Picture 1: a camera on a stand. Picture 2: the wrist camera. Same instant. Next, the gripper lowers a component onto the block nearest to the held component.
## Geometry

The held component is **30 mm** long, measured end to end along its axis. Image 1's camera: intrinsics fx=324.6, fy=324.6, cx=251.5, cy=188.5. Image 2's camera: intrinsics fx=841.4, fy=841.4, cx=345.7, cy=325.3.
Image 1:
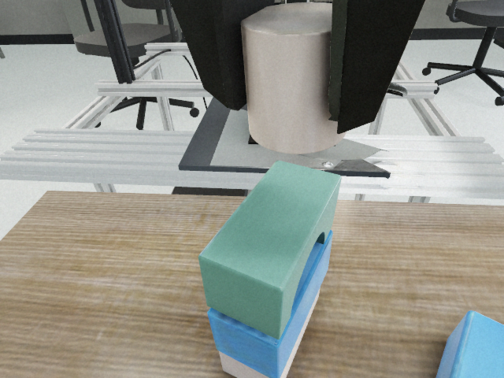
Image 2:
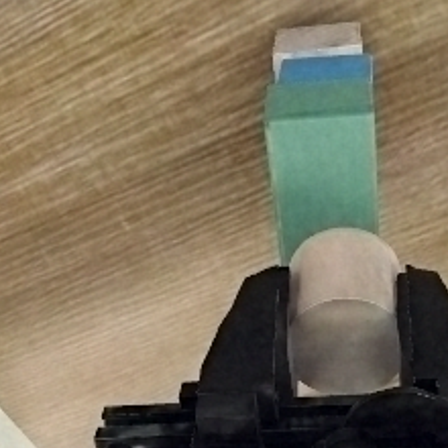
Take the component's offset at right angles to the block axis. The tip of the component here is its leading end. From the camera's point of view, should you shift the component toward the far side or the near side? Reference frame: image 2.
The far side
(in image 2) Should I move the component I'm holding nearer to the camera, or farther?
I should move it farther.
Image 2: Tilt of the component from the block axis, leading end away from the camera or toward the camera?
Toward
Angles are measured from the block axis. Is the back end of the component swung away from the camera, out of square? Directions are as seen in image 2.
Yes
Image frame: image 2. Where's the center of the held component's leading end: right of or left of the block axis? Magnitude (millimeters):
Right, 4.8 mm
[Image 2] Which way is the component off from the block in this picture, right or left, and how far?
Right, 4.8 mm
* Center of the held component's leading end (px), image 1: (297, 127)
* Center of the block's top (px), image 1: (278, 209)
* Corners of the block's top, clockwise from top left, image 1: (276, 158), (342, 174), (283, 291), (196, 254)
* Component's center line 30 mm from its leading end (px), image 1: (300, 15)
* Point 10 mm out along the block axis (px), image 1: (279, 188)
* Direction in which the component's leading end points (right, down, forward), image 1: [0.06, 0.75, 0.65]
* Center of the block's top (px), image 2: (326, 219)
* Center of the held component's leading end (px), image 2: (344, 275)
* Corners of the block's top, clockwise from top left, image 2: (263, 119), (374, 113), (382, 305), (285, 311)
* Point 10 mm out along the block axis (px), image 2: (326, 235)
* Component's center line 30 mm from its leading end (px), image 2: (345, 349)
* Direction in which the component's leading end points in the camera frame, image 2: [-0.01, -0.61, 0.79]
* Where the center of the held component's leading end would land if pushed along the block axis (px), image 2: (343, 214)
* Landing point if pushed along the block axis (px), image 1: (292, 211)
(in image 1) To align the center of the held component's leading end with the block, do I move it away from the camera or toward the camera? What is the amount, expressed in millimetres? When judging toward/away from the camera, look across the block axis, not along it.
Away, 0.6 mm
